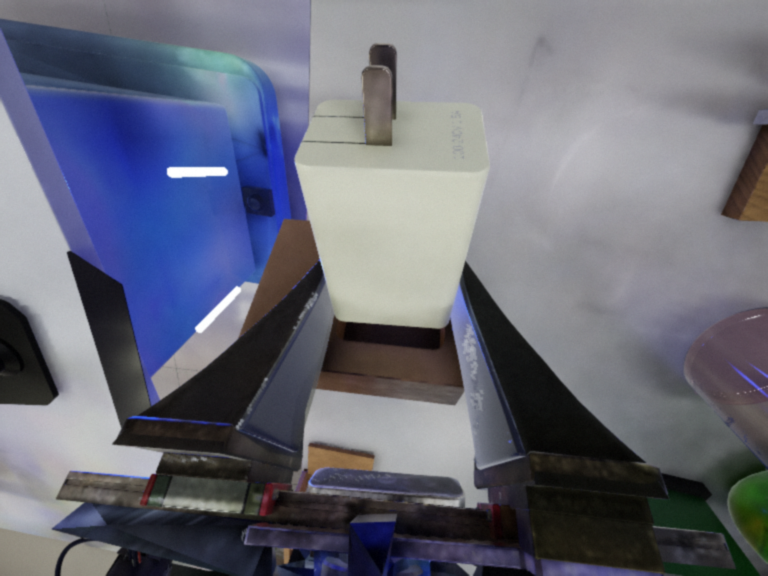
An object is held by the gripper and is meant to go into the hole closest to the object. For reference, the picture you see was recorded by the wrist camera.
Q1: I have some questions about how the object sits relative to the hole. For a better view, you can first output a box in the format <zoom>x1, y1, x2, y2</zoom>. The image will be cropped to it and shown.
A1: <zoom>130, 0, 590, 460</zoom>
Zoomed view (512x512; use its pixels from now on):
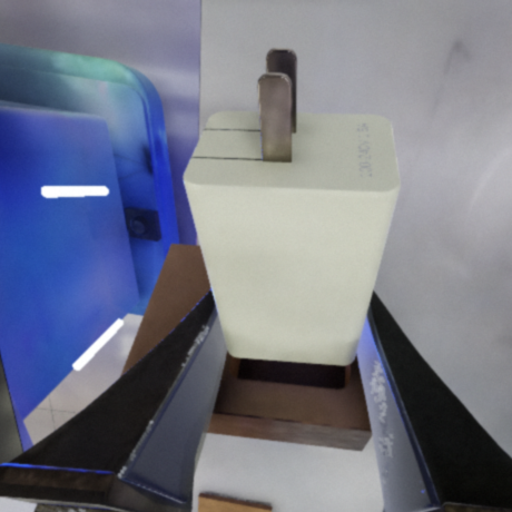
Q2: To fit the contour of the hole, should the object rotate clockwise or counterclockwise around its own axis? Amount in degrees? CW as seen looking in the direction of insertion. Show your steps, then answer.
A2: Across its leading end, its midline runs from [233, 319] to [354, 327]
Matched to the hole, that would run from [233, 318] to [354, 329]
So it's rolled about 2° counterclockwise
Final answer: Clockwise, 2 degrees
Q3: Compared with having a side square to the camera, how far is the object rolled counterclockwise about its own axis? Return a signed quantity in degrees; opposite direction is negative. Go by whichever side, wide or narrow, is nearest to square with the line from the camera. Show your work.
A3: Across its leading end, its midline runs from [233, 319] to [354, 327]
Square to the camera, that would run from [232, 323] to [354, 324]
So it's rolled about 4° clockwise
Final answer: -4
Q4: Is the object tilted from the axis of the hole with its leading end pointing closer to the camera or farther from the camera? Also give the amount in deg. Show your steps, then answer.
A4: Leading end at [293, 323]
50 mm back along its center line: [294, 206]
If it were straight, that would be at [292, 216]
The difference has a component of 11.1 px farther from the camera
At about 2.78 px/mm, that's 11.1 / 2.78 = 4.0 mm
Its rear end leans asin(4.0 / 50) = 5° that way, so its leading end points closer to the camera
Final answer: Closer, 5 degrees
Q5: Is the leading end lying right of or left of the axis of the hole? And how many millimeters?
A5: Right, 0.4 mm
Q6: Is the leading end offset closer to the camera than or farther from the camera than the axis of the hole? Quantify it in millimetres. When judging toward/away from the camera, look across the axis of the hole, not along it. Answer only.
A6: Farther, 2.1 mm
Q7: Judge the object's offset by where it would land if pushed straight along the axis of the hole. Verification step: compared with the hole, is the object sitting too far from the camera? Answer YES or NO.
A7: YES
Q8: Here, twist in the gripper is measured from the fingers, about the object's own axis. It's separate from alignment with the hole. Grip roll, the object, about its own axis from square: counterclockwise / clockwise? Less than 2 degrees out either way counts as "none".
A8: none
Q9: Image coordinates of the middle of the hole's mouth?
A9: [292, 344]
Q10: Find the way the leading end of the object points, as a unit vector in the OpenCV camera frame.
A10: [0.02, 0.60, 0.80]
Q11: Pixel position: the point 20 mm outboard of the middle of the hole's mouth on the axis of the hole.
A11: [292, 315]
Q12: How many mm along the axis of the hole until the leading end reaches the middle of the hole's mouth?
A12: 11.6 mm
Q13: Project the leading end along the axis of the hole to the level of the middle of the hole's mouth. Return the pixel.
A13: [293, 339]
